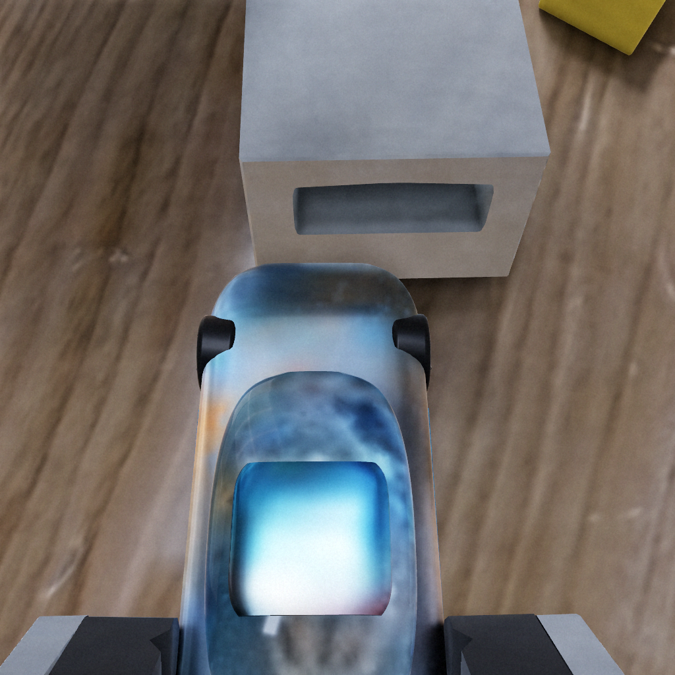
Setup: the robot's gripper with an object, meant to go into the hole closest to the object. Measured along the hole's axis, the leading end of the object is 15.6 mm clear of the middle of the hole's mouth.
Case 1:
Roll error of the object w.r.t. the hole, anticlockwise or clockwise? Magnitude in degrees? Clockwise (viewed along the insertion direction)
0.1° anticlockwise

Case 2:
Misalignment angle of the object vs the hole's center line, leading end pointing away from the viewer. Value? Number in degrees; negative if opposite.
1.3

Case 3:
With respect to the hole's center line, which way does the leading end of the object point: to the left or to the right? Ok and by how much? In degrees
1.1° right

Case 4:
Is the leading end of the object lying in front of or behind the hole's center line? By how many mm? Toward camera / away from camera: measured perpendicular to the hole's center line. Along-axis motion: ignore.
7.3 mm in front

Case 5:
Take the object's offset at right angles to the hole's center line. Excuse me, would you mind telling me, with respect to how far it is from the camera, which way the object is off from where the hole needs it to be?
Too near the camera
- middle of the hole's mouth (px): (391, 209)
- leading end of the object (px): (315, 264)
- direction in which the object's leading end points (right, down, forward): [-0.01, -0.86, 0.51]
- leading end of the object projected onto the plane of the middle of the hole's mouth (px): (314, 184)
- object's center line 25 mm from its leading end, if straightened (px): (317, 417)
